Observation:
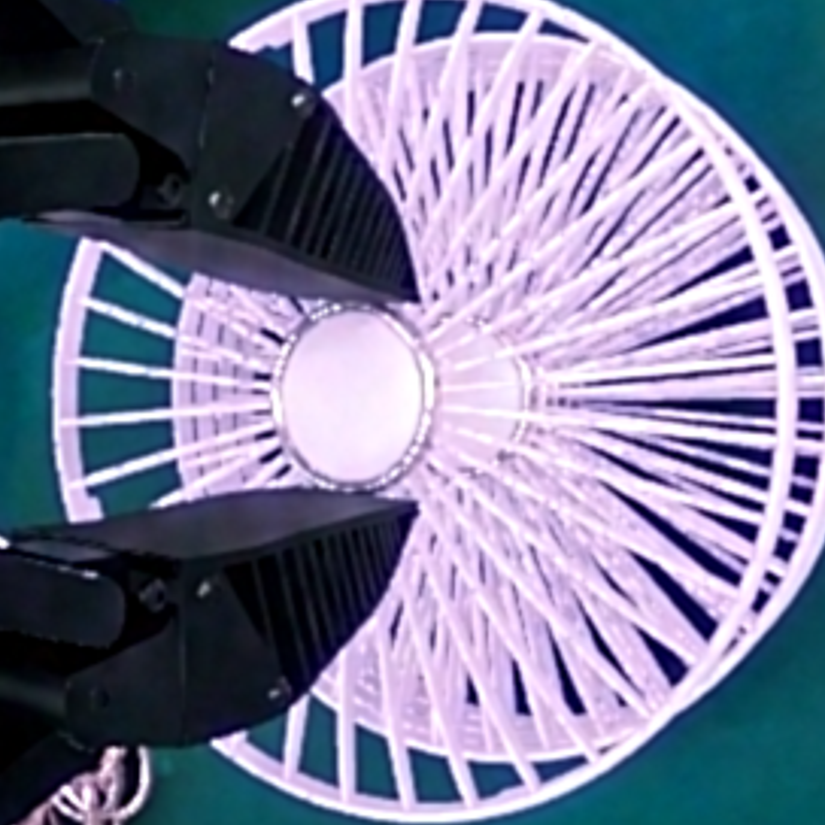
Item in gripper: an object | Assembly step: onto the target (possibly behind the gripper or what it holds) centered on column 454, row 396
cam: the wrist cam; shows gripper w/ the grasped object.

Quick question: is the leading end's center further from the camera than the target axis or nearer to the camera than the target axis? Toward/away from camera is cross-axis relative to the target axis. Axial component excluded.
further
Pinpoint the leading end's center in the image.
x=383, y=398
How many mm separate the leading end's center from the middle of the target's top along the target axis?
22.9 mm
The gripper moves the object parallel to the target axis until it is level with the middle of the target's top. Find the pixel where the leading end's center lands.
x=440, y=399
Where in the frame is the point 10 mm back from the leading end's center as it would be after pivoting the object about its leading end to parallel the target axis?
x=354, y=397
